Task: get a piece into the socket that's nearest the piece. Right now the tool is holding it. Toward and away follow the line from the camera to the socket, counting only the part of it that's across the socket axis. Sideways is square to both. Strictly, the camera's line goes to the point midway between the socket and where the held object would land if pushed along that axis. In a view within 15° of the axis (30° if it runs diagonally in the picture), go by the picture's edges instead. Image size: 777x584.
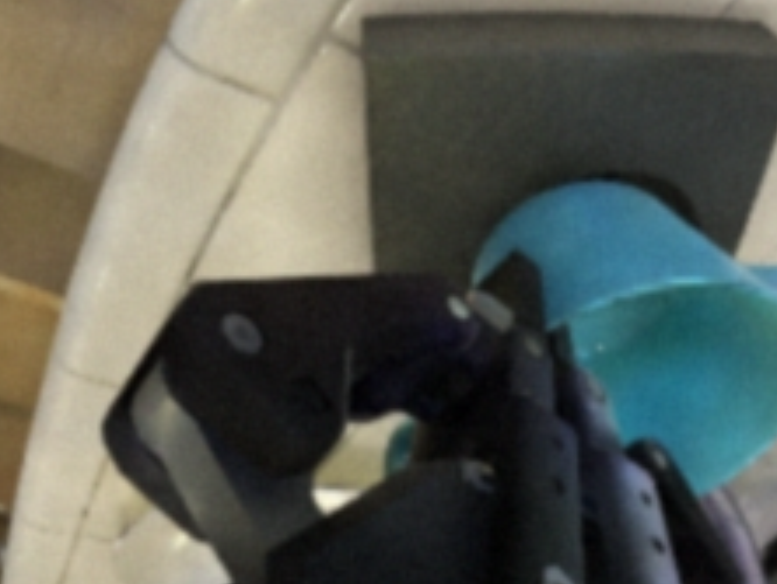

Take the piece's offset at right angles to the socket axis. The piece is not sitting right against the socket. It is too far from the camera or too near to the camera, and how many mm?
Too near to the camera, by 17.3 mm.

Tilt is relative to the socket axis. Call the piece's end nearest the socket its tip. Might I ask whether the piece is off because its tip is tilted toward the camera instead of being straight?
No

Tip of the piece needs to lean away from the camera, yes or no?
No

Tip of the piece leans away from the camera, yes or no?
Yes

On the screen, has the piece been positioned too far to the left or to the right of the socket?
It has been positioned too far to the left.

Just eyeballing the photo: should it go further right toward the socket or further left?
It should go further right.
